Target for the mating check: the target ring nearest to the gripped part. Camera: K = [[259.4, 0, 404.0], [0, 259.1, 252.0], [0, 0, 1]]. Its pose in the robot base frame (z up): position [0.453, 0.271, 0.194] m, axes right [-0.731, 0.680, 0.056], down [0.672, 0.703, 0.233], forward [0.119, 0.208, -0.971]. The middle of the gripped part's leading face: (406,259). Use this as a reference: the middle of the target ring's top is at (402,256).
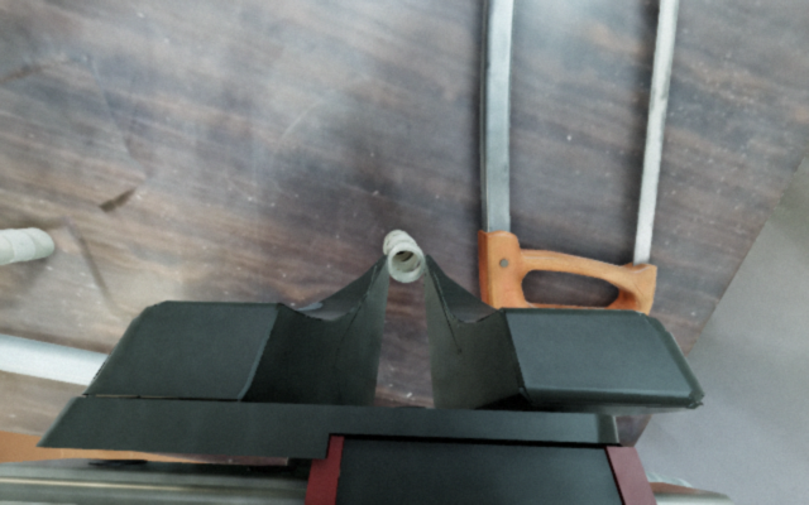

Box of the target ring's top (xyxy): [385, 239, 419, 272]
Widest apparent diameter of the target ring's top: 35 px
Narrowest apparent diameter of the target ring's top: 33 px
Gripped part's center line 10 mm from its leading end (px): (405,265)
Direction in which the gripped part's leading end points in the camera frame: [0.04, -0.30, 0.95]
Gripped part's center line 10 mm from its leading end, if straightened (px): (407,263)
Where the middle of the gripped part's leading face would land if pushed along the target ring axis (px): (405,257)

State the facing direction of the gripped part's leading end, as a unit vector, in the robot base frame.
[-0.11, 0.01, -0.99]

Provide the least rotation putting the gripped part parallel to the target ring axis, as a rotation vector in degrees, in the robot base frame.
[-1, -6, 0]

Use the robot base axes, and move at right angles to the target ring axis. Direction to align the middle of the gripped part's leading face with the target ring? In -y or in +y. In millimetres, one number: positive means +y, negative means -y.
-1.5
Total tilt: 7°
